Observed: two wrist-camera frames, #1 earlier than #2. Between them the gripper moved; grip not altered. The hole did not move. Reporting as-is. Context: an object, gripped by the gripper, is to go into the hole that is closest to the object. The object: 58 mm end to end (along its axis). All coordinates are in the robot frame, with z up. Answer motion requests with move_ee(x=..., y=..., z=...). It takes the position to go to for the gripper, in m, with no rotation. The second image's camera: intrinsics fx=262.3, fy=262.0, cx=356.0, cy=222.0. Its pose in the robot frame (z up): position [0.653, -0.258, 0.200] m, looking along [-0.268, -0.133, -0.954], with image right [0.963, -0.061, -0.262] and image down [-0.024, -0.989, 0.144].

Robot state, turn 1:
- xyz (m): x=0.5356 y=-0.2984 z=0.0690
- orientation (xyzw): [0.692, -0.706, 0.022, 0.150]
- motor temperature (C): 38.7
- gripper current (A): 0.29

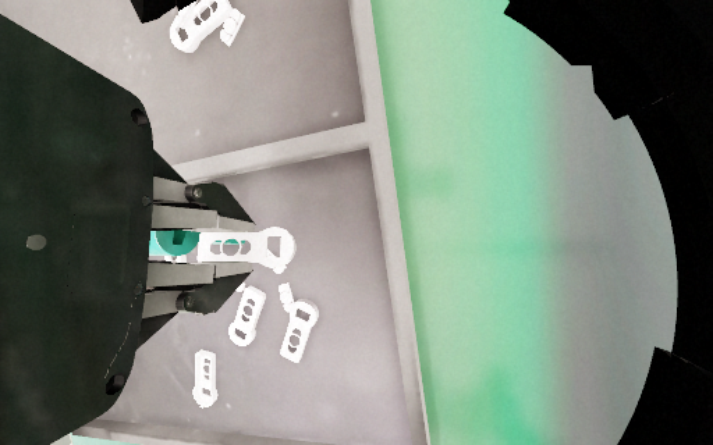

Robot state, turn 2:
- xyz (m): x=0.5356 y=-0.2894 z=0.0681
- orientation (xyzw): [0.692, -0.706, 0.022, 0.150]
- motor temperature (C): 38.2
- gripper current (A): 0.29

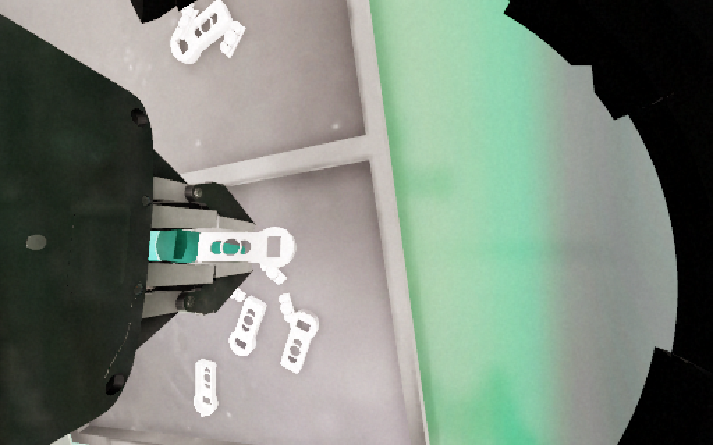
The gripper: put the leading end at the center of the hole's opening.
move_ee(x=0.5149, y=-0.2881, z=0.0641)
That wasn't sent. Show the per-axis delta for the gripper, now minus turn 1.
x=0.0000 y=0.0090 z=-0.0009
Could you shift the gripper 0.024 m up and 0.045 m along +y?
move_ee(x=0.5356, y=-0.2444, z=0.0921)
